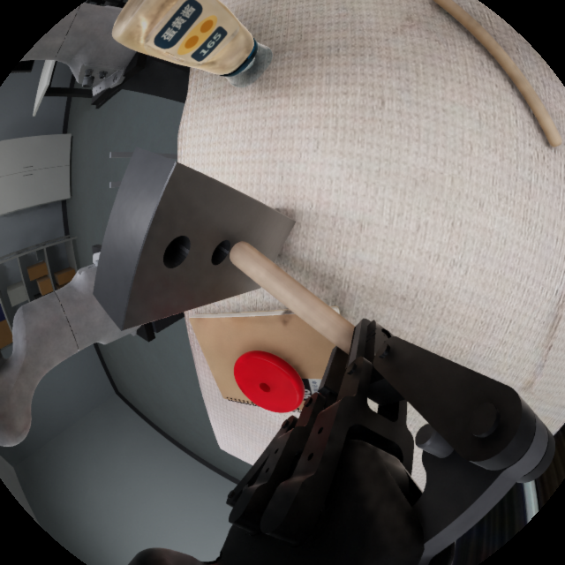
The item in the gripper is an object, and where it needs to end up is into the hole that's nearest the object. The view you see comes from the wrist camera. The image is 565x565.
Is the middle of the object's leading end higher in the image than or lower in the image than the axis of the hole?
higher

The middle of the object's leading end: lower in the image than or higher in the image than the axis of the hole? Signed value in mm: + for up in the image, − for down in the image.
6.2

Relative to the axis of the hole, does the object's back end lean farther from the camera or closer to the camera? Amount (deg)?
farther, 5°

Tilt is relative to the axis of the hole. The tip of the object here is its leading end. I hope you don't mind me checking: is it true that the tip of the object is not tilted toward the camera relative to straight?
No

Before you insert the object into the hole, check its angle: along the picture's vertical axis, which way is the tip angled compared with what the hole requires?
Up

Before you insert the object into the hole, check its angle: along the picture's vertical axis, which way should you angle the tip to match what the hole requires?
Down

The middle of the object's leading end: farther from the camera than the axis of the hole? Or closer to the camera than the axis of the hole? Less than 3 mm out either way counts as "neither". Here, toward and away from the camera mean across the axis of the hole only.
farther

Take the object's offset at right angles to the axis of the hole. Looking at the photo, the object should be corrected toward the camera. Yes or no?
Yes

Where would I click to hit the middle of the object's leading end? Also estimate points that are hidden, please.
(234, 248)

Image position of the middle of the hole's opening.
(221, 252)

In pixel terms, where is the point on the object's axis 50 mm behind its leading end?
(303, 300)

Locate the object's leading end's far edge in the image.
(238, 250)

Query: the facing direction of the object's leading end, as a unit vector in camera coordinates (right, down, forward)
[-0.79, -0.60, 0.14]

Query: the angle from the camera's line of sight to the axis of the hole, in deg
61°

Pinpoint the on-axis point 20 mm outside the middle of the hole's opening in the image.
(248, 270)

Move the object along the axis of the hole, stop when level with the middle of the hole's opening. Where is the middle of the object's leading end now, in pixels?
(230, 246)

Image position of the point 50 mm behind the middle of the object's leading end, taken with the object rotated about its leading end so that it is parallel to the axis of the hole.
(307, 293)

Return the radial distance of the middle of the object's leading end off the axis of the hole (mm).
8.6 mm
